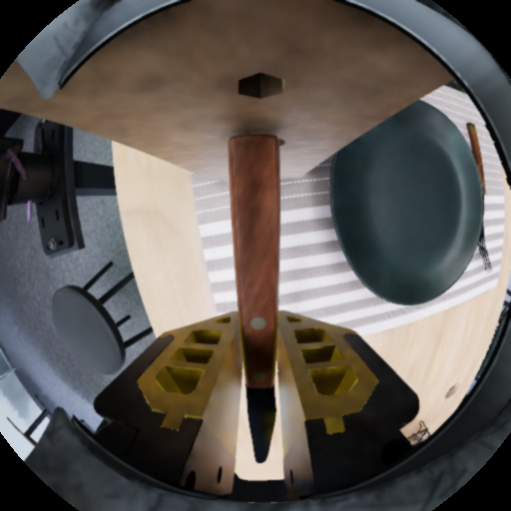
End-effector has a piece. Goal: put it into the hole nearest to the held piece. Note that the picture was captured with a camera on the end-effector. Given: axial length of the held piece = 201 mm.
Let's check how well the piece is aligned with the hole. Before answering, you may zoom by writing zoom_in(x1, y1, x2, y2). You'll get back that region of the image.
zoom_in(130, 110, 340, 320)
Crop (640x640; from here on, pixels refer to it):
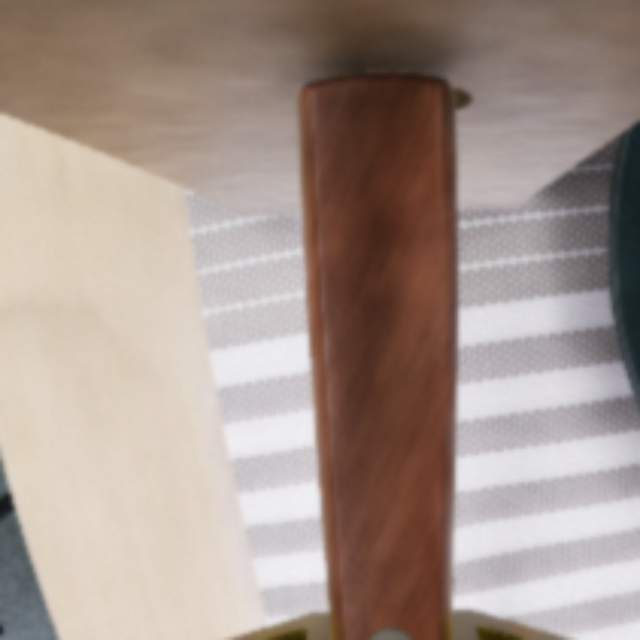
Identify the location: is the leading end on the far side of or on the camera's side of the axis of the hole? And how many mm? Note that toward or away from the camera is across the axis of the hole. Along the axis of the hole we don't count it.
12.4 mm to the camera's side
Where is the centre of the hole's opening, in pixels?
[401, 101]
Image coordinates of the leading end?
[375, 75]
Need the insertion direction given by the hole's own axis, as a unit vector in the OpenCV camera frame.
[-0.03, -0.97, -0.23]
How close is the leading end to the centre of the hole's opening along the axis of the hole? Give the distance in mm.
0.6 mm
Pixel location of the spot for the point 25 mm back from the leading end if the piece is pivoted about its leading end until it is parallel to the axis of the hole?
[382, 305]
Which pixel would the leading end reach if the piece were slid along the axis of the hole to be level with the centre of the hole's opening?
[375, 70]
